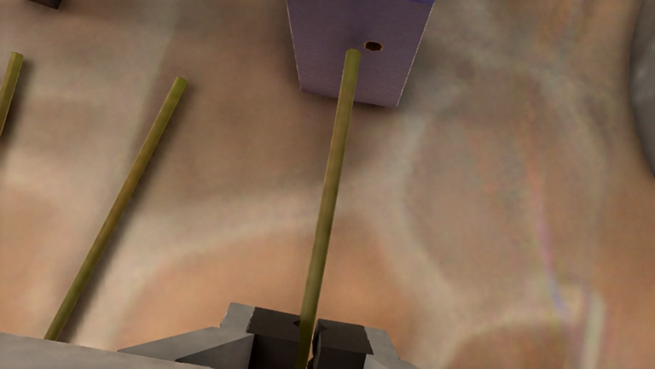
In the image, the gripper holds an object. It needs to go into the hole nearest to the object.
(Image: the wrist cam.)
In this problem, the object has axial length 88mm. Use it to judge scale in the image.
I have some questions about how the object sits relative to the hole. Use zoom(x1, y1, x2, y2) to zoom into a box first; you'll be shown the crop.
zoom(260, 0, 400, 140)
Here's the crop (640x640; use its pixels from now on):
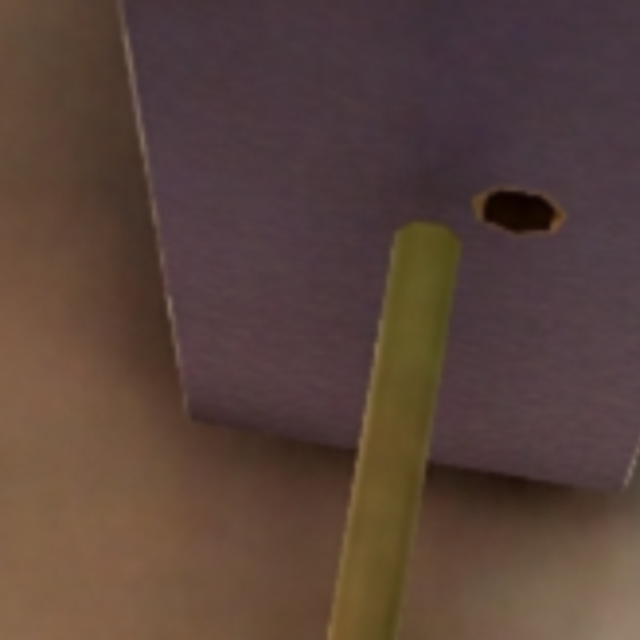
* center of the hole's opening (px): (518,211)
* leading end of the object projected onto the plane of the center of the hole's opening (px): (437,193)
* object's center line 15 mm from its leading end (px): (386,475)
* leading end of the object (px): (428,239)

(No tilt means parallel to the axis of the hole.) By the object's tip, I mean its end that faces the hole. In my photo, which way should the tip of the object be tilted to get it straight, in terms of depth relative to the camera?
Toward the camera

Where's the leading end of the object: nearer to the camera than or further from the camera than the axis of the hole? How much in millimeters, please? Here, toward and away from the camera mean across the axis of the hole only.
1 mm nearer
